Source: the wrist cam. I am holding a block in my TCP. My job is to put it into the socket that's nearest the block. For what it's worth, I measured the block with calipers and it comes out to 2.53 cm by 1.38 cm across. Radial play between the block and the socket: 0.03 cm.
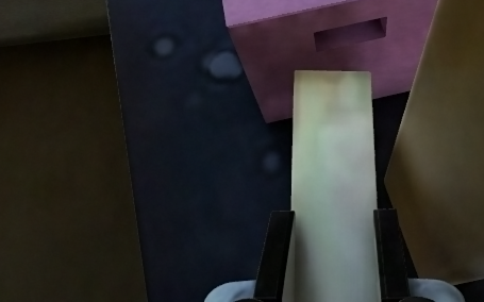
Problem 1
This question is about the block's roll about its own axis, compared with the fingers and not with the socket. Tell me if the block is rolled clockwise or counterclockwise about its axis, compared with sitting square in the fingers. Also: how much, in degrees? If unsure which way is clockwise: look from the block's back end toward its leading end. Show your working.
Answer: Across its leading end, its midline runs from (293, 78) to (368, 79)
Square in the fingers, that would run from (294, 80) to (368, 78)
So it's rolled about 6° clockwise
=> clockwise, 6°
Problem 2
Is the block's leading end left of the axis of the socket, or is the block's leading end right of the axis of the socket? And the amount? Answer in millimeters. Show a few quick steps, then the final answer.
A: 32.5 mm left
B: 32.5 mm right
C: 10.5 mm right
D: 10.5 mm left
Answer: Leading end at (331, 79), socket at (350, 34)
Gap along the axis ≈ 15.1 mm
Pushed straight in, it lands at (321, 41)
Its miss has a component of 29.8 px left
Scale that way ≈ 2.84 px/mm
Offset = 29.8 / 2.84 = 10.5 mm
=> D
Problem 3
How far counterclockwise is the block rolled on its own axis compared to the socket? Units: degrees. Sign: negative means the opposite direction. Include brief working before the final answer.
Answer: Across its leading end, its midline runs from (293, 78) to (368, 79)
Matched to the socket, that would run from (294, 80) to (368, 78)
So it's rolled about 6° clockwise
=> -6
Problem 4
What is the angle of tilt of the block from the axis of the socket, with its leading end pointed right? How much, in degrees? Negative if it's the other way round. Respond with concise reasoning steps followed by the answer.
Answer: Leading end at (331, 79)
50 mm back along its center line: (333, 231)
If it were straight, that would be at (368, 227)
The difference has a component of 35.0 px left
At about 3.37 px/mm, that's 35.0 / 3.37 = 10.4 mm
Its back end leans asin(10.4 / 50) = 12° that way, so its leading end points right
=> 12
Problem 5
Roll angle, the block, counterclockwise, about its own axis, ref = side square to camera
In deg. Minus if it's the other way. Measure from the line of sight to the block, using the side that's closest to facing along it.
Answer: -4
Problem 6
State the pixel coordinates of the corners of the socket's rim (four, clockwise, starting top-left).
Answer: (313, 32), (387, 16), (385, 37), (316, 52)
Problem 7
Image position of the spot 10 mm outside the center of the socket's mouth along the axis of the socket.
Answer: (357, 59)
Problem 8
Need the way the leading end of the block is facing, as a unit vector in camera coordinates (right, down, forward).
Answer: [0.00, -0.88, 0.48]
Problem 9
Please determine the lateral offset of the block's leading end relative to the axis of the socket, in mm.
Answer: 10.5 mm
